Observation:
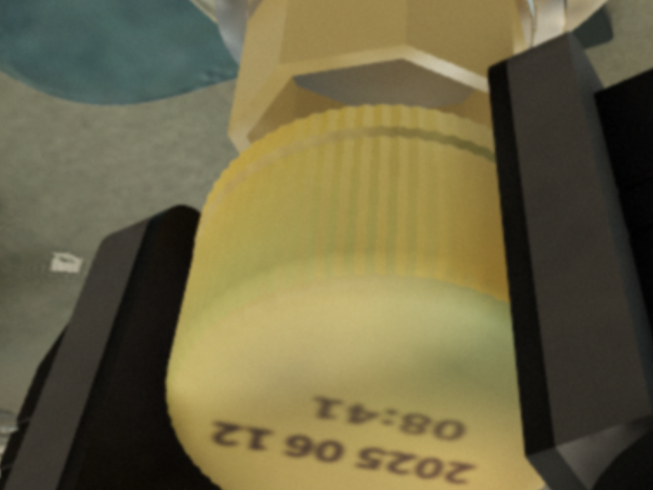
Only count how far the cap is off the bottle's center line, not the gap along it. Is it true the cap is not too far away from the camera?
No

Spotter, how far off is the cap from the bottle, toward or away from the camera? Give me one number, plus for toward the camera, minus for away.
-6 mm

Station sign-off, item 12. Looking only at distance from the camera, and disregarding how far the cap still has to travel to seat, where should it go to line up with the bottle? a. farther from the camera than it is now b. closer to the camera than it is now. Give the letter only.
b

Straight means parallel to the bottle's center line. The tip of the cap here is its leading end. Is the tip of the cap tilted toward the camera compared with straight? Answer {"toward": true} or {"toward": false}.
{"toward": false}
